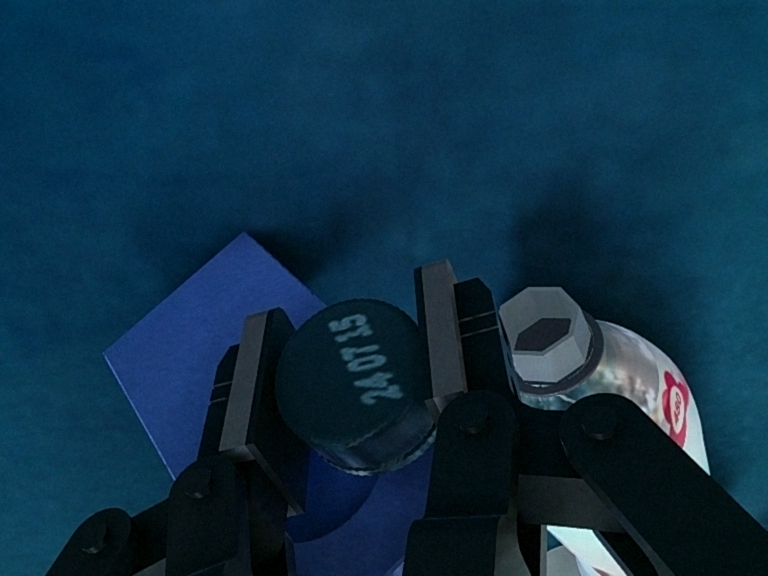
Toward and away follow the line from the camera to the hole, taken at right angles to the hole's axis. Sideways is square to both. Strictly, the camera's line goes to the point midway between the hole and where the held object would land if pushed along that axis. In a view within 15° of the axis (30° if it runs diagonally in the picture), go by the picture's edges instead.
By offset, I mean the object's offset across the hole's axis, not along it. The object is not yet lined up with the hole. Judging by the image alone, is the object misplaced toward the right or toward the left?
Toward the right
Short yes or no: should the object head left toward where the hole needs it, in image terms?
Yes
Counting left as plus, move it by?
19.3 mm
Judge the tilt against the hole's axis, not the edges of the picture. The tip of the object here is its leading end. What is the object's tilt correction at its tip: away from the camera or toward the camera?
The tip needs 14.6° toward the camera.
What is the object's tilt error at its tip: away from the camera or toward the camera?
The tip is off by 14.6° away from the camera.
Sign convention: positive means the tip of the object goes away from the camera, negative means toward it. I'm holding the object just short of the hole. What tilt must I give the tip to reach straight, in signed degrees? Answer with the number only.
-14.6
